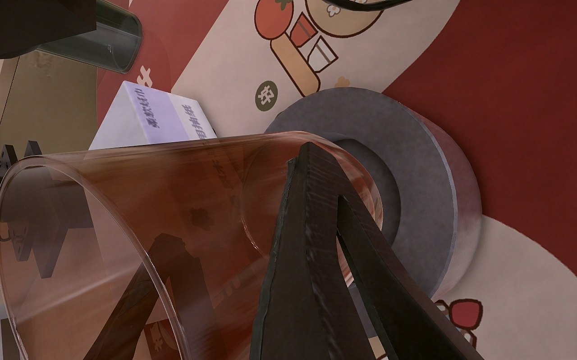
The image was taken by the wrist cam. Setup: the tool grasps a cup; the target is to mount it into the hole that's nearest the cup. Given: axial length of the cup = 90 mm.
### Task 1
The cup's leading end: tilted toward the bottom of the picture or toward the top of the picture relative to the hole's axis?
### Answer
up

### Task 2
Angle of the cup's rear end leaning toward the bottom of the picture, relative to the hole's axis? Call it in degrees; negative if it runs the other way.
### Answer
14

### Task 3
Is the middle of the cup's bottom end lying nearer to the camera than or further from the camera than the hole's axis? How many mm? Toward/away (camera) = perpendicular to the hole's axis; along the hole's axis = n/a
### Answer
further, 0.7 mm

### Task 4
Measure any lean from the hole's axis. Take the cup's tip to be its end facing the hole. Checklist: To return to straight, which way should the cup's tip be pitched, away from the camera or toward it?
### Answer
The tip should be pitched 5° toward the camera.
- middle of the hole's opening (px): (324, 209)
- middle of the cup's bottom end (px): (304, 211)
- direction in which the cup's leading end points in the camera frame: [0.54, -0.19, 0.82]
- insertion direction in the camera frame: [0.63, 0.06, 0.77]
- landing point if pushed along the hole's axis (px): (322, 210)
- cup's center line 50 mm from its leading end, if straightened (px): (203, 213)
